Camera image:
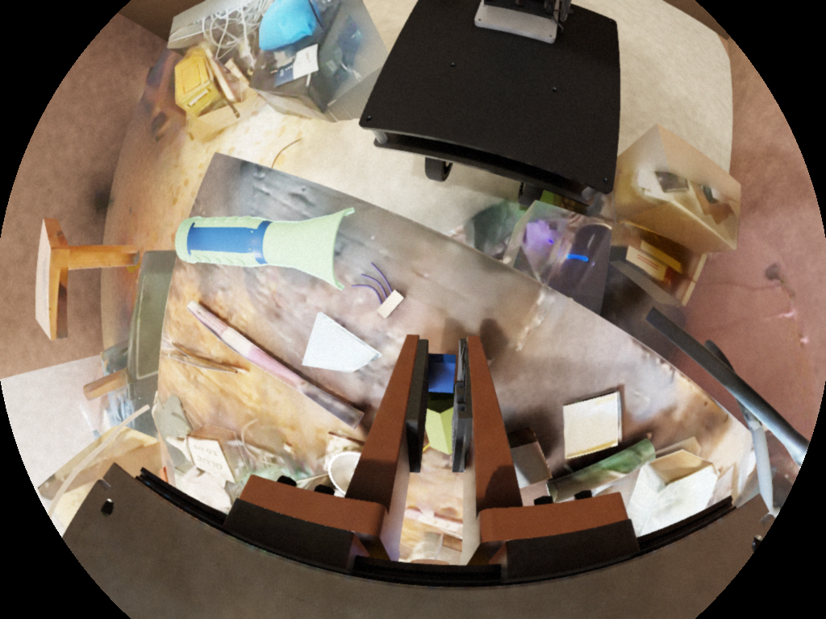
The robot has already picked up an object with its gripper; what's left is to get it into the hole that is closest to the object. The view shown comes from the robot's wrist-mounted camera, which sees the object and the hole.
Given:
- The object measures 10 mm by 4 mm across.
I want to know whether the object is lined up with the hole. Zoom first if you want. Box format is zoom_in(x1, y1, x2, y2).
zoom_in(400, 320, 500, 420)
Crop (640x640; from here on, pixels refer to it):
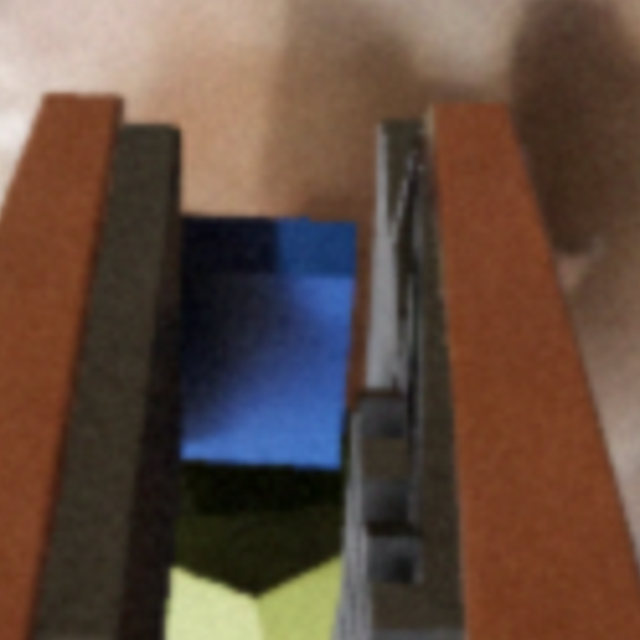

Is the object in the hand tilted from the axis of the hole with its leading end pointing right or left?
Left

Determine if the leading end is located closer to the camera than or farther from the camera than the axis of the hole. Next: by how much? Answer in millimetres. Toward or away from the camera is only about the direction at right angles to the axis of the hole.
Closer, 2.0 mm

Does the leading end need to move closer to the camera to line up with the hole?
No

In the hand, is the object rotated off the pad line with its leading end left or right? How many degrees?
0 degrees

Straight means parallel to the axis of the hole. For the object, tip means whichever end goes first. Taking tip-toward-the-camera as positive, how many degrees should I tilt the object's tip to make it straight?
13 degrees

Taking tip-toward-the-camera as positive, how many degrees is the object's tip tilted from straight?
-13 degrees
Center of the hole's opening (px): (262, 486)
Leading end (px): (257, 436)
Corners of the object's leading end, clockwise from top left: (178, 404), (340, 413), (338, 467), (172, 457)
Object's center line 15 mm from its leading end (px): (261, 280)
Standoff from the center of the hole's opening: 6.2 mm
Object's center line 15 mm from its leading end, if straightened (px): (218, 243)
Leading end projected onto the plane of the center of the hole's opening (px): (271, 506)
